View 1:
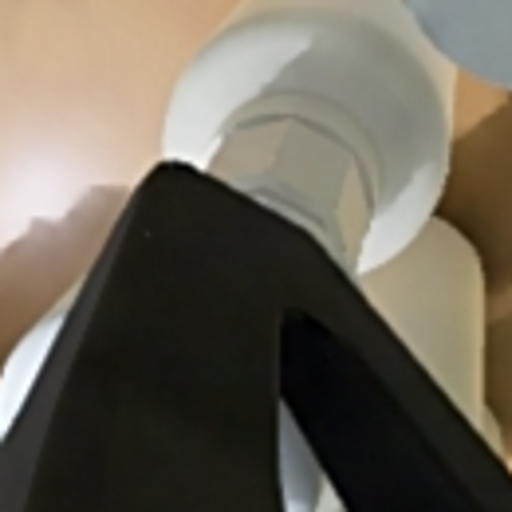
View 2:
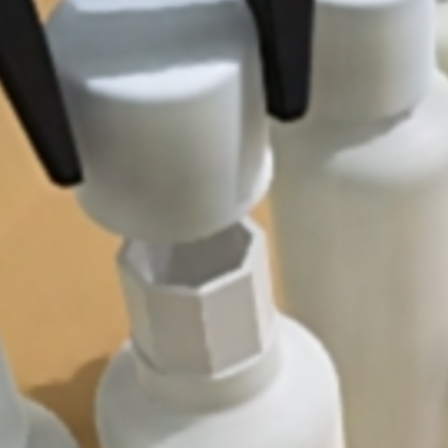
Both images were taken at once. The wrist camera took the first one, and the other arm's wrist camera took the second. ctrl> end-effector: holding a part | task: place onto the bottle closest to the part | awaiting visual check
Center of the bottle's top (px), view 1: (255, 262)
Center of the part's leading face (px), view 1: (232, 321)
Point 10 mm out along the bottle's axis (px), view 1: (235, 312)
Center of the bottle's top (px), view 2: (190, 246)
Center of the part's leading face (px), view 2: (172, 173)
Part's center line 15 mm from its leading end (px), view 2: (156, 80)
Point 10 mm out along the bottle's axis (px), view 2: (179, 187)
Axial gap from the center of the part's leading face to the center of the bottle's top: 12.5 mm
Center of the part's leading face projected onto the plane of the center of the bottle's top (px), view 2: (186, 247)
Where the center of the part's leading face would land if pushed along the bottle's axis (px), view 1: (259, 258)
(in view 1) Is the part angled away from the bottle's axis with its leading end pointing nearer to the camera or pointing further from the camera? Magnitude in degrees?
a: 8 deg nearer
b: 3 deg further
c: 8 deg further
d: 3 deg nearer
b
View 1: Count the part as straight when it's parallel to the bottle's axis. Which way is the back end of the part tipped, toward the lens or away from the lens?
Toward the lens
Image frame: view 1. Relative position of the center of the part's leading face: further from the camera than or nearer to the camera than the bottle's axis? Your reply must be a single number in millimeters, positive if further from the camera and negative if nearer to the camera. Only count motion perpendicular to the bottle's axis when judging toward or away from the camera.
-0.6
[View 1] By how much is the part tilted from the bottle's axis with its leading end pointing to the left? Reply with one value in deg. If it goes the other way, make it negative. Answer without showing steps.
-5
